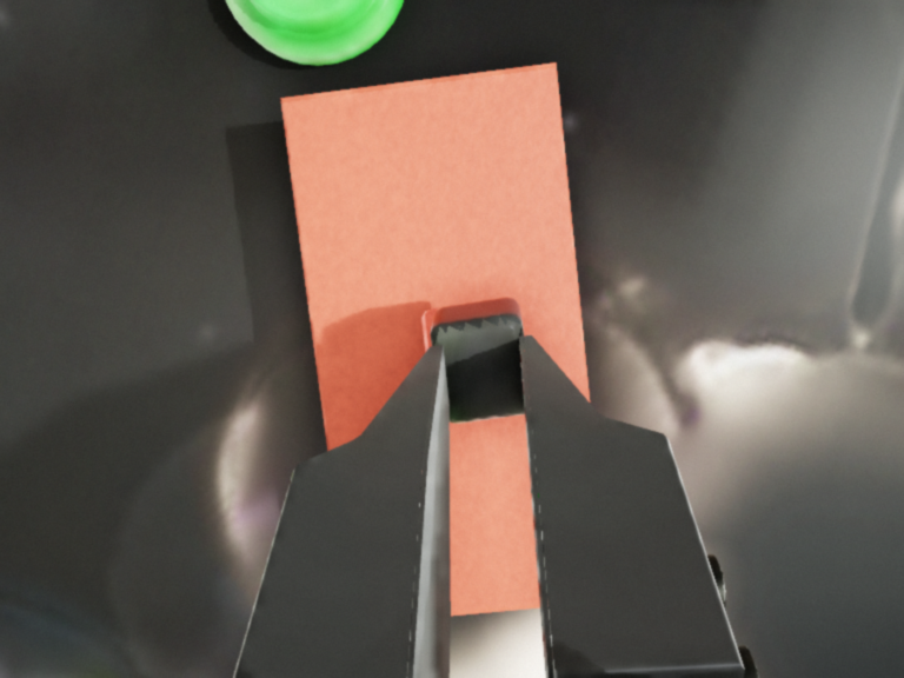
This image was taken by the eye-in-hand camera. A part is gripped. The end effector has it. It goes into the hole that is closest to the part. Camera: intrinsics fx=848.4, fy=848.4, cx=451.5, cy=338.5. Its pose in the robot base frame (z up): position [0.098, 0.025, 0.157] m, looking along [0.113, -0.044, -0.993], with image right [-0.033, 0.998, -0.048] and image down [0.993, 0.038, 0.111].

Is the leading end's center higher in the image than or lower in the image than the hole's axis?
Higher

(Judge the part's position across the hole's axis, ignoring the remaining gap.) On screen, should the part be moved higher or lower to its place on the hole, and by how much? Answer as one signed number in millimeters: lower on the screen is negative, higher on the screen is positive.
-3.2 mm

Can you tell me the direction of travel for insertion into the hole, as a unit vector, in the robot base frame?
[0.00, 0.00, -1.00]

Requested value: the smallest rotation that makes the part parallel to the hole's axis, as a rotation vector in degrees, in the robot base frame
[1, -12, 0]

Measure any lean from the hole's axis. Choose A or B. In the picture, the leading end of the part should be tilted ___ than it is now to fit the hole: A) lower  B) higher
A

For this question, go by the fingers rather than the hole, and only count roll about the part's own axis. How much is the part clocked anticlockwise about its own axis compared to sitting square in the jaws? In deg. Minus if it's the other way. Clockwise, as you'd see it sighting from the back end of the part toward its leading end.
4

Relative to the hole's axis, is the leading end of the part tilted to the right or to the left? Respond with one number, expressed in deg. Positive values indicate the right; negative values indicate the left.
-1

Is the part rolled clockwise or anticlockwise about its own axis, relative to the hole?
Anticlockwise

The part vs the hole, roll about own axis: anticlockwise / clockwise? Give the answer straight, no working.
Anticlockwise

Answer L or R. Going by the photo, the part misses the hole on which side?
R

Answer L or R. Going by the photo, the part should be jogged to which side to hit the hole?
L

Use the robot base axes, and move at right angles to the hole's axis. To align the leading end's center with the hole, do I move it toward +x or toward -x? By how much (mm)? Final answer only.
3.3 mm +x

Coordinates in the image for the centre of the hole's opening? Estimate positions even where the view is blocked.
(469, 354)

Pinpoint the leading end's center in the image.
(482, 346)

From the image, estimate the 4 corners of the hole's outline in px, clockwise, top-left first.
(420, 309), (507, 299), (518, 398), (432, 407)

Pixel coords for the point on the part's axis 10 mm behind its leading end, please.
(482, 370)

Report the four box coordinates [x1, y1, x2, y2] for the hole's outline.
[420, 299, 518, 407]

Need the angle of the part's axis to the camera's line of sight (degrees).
19

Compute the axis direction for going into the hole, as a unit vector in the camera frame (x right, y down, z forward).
[0.05, -0.11, 0.99]

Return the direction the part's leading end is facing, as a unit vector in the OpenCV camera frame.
[0.04, -0.31, 0.95]

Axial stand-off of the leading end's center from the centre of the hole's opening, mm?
Unclear from nearly end-on: about 7 to 22 mm. A side view would help.

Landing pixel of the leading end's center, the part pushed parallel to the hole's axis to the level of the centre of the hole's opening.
(483, 334)
